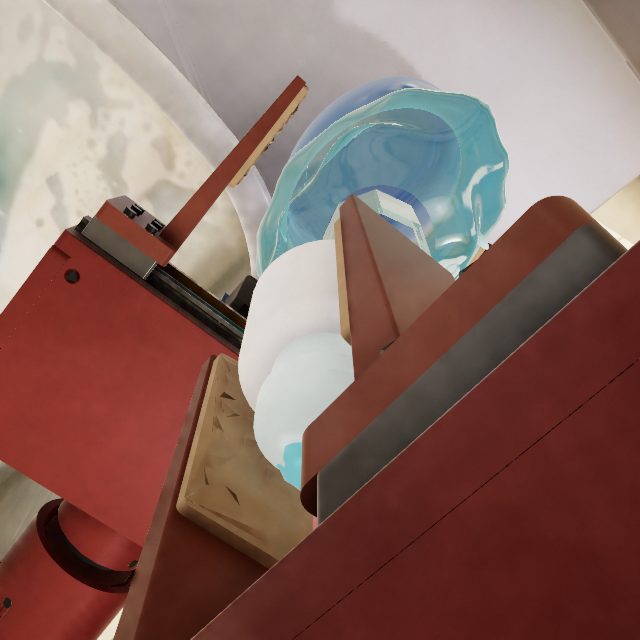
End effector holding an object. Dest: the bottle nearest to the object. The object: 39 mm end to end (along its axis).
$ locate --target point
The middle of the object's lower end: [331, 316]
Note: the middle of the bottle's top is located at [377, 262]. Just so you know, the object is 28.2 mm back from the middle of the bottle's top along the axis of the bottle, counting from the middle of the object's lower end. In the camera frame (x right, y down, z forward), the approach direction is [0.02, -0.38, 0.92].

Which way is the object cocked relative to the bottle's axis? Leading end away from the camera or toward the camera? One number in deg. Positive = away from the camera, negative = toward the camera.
-5.4
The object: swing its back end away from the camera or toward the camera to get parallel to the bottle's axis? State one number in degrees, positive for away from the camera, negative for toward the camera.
-5.4
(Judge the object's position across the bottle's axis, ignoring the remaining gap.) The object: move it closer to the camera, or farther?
Closer
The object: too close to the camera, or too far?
Too far
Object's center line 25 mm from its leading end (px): [331, 389]
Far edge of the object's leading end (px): [339, 384]
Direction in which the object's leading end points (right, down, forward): [0.01, -0.47, 0.88]
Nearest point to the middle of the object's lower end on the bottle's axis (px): [386, 307]
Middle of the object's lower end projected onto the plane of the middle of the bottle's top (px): [332, 270]
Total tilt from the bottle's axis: 5.4 deg
